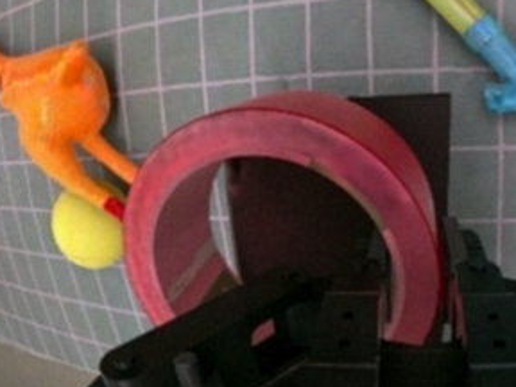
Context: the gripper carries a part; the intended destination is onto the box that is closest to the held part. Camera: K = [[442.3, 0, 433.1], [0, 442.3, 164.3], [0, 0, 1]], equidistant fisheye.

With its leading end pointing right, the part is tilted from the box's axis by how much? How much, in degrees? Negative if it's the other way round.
-6
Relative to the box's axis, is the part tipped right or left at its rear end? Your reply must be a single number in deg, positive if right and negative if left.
+6
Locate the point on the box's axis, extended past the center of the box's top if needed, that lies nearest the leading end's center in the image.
(322, 246)
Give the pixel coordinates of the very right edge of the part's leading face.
(436, 224)
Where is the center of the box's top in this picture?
(330, 234)
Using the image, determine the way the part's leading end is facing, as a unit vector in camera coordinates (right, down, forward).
[-0.06, -0.28, 0.96]
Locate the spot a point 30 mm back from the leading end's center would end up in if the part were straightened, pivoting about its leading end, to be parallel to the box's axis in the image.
(273, 258)
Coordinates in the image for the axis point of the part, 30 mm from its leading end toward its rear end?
(281, 262)
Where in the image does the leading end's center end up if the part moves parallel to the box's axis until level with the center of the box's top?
(311, 214)
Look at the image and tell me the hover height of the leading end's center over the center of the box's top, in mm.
13.3 mm
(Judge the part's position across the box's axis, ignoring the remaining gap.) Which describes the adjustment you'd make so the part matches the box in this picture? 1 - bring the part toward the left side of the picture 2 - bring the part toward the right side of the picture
2
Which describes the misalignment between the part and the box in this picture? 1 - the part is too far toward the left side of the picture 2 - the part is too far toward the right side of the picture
1
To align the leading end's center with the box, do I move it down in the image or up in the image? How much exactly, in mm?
Down, 8.7 mm
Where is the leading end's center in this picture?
(301, 225)
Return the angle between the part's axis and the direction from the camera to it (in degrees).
28°
